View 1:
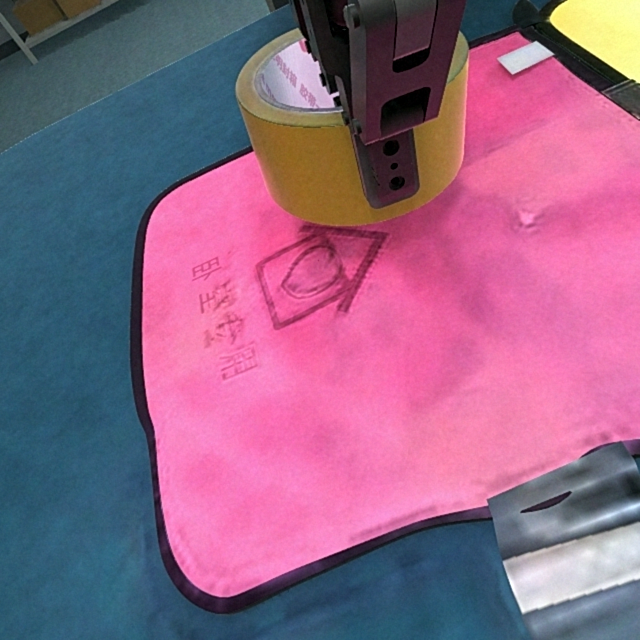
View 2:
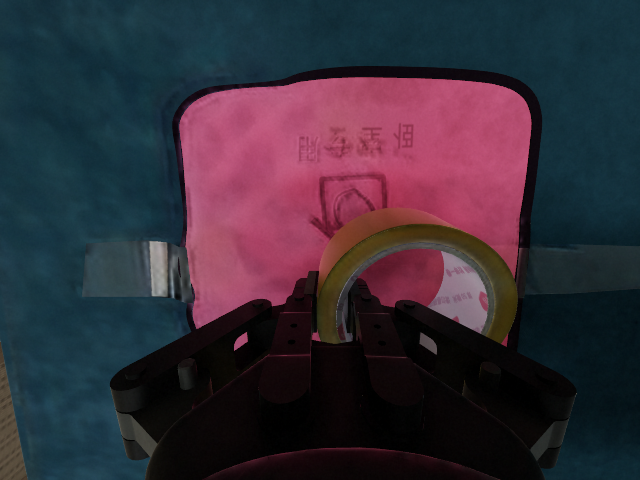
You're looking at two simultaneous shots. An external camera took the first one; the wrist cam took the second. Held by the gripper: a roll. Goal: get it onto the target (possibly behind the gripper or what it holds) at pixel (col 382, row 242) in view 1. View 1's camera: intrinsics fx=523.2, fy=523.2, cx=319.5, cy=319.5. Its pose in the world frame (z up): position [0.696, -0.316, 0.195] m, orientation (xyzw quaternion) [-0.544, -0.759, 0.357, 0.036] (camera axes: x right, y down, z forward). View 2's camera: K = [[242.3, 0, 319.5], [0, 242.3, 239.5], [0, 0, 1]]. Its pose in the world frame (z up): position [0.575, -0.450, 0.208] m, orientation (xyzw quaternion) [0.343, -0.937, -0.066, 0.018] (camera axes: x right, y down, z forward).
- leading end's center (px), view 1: [357, 159]
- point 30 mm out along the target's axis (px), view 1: [367, 199]
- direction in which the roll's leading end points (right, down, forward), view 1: [0.18, 0.63, 0.76]
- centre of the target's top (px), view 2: [351, 258]
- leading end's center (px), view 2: [391, 275]
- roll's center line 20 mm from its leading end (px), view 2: [399, 288]
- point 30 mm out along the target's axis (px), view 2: [356, 266]
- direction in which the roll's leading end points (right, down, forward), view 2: [0.02, -0.29, 0.96]
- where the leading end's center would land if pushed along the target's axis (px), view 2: [379, 263]
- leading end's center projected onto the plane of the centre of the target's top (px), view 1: [376, 212]
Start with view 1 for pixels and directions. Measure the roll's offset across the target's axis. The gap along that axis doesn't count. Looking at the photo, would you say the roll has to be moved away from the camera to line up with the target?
No
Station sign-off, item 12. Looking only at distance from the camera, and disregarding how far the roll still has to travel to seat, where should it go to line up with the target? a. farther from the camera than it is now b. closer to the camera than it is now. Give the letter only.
b
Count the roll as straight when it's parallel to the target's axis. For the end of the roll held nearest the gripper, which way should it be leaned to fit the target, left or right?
left
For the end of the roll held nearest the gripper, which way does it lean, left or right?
right
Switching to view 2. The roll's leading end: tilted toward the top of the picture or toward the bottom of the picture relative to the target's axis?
up
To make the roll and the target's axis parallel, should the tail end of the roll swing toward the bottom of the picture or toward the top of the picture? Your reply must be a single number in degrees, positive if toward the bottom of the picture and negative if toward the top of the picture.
-9
